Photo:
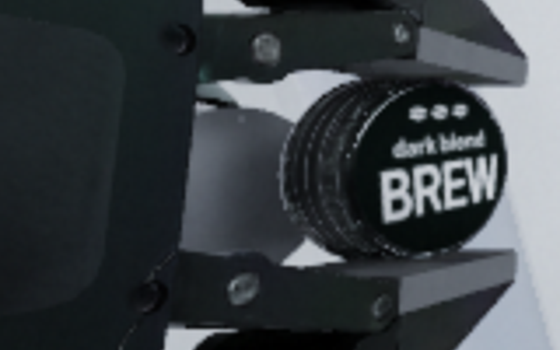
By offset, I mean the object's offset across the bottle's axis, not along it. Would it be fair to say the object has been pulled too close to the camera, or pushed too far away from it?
pushed

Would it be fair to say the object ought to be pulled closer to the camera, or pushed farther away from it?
pulled

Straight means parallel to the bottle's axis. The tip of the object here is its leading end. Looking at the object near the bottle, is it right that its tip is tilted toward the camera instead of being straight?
No

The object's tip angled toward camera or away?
away

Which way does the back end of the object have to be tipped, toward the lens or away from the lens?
Away from the lens

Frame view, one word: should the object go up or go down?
down
